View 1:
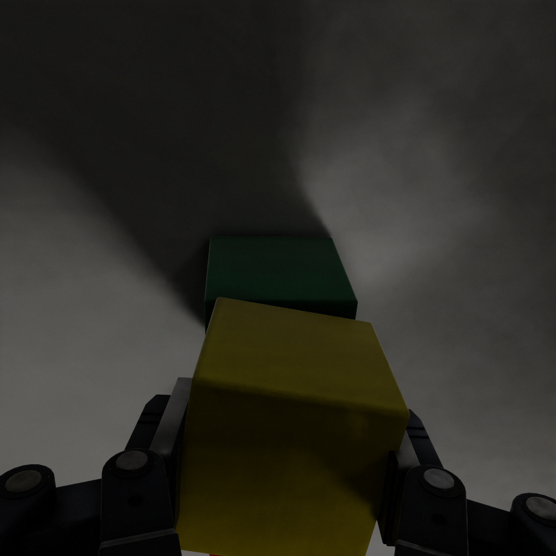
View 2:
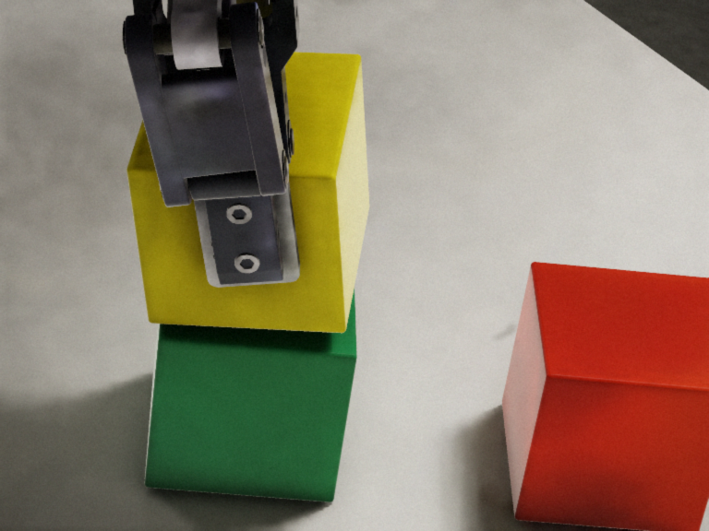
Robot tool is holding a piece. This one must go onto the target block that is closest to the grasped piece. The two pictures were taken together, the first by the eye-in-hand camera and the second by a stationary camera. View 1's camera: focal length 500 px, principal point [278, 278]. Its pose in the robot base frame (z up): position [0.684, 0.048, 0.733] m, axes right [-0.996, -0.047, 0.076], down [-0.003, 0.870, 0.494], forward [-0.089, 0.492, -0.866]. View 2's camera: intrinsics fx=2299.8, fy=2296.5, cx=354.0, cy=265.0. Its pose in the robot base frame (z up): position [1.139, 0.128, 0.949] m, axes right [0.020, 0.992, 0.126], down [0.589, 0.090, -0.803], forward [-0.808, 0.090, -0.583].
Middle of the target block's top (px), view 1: [278, 362]
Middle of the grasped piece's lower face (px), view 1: [281, 376]
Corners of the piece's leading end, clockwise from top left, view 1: [217, 295], [372, 321], [338, 449], [196, 427]
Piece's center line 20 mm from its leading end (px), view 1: [281, 412]
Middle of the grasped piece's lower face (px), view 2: [261, 264]
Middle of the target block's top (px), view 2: [259, 288]
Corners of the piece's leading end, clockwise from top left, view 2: [183, 198], [370, 206], [345, 335], [147, 324]
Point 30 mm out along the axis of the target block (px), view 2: [272, 192]
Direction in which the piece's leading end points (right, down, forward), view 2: [0.05, 0.75, 0.65]
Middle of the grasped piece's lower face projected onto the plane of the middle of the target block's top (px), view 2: [258, 288]
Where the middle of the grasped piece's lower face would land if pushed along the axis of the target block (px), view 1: [279, 362]

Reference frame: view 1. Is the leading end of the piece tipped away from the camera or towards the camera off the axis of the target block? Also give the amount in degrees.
11° away

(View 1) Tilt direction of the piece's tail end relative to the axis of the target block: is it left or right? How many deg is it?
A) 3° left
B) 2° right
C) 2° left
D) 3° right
A

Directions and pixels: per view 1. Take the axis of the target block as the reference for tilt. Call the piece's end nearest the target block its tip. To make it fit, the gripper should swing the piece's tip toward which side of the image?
Left

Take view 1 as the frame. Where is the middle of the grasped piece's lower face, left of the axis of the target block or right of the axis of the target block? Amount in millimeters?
0 mm

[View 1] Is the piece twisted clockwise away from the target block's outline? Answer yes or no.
Yes

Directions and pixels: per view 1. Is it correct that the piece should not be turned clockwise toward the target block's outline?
Yes

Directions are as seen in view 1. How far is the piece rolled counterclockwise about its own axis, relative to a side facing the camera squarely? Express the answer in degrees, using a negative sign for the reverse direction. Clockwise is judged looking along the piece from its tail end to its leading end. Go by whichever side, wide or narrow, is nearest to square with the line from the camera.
-11

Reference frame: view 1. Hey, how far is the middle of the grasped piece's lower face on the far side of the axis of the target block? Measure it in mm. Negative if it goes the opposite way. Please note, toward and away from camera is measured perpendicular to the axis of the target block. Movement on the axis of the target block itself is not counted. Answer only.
0

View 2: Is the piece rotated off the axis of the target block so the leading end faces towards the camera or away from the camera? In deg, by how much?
5° away

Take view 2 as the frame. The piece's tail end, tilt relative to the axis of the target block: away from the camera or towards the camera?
Towards
